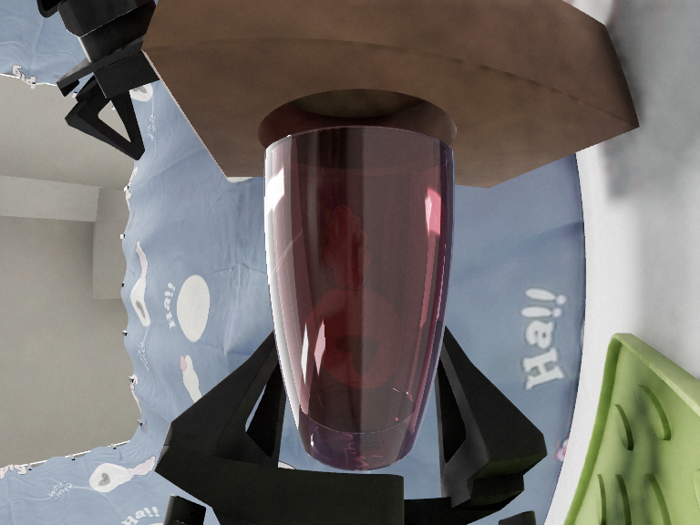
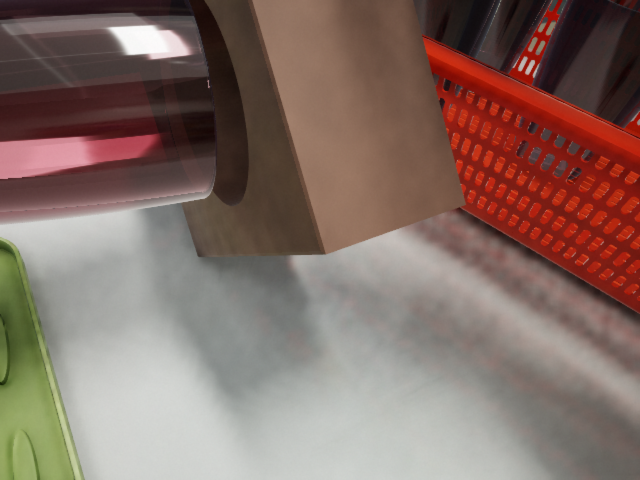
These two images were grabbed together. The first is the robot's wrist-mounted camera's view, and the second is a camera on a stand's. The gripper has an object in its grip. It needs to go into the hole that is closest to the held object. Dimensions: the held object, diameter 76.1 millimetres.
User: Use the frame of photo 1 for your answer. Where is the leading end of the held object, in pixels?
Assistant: (359, 157)
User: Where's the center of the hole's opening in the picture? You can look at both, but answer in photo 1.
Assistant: (357, 139)
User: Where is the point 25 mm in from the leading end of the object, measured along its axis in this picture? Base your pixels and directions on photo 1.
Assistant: (359, 217)
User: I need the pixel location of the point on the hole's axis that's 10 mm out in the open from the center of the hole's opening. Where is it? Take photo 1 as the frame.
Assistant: (357, 162)
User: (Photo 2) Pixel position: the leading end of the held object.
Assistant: (184, 95)
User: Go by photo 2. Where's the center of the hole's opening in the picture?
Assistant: (204, 103)
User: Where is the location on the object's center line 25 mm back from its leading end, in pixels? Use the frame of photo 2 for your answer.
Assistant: (111, 102)
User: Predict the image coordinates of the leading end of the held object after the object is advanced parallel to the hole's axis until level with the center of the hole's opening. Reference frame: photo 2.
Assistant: (199, 93)
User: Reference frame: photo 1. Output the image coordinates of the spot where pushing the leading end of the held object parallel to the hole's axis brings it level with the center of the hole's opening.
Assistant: (358, 143)
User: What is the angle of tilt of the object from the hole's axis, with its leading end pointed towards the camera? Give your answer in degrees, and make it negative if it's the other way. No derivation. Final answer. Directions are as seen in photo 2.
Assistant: +1
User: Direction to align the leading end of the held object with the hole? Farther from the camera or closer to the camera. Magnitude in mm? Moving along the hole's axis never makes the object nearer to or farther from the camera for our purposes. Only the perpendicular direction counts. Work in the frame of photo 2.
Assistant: 3 mm closer
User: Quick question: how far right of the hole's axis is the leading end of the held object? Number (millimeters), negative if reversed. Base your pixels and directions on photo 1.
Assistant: +1
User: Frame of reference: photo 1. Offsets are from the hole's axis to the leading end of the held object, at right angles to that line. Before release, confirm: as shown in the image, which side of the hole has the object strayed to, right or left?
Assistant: Right
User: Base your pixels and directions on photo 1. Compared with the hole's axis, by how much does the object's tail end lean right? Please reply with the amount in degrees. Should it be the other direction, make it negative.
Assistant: -1
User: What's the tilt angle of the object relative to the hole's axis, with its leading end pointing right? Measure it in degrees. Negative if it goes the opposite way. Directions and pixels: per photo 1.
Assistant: +1
